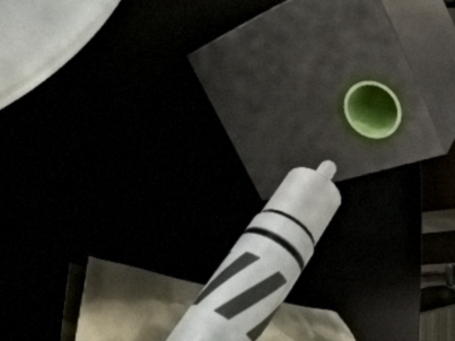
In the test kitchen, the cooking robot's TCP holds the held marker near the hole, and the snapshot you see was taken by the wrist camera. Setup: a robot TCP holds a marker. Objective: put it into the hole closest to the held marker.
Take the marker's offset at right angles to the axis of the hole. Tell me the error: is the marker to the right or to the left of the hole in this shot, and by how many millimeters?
To the right, 1.7 millimeters

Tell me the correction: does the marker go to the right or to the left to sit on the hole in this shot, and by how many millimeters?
To the left, 1.7 millimeters

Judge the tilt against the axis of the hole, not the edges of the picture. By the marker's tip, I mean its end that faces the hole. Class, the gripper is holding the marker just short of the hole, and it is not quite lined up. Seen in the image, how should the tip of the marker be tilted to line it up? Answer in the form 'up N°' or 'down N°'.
down 18°
